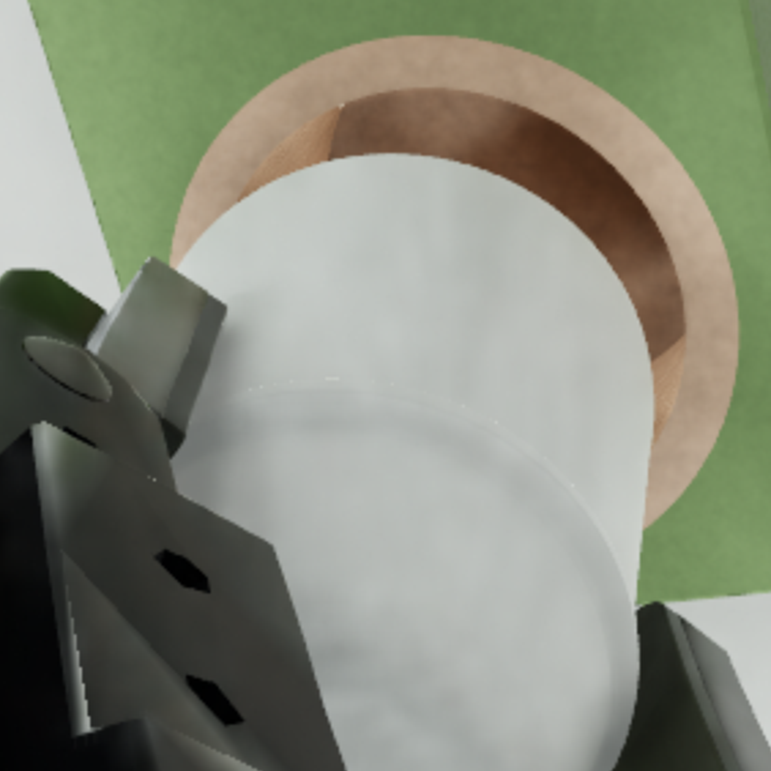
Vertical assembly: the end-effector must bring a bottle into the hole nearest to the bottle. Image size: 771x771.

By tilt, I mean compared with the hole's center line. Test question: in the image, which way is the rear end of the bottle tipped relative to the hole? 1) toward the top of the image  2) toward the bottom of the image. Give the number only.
1
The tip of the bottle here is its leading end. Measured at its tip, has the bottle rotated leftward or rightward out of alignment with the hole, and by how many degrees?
Leftward, 11.0°
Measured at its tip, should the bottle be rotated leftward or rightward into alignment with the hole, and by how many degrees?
Rightward, 11.0°
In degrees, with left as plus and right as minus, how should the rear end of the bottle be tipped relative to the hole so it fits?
+11.0°
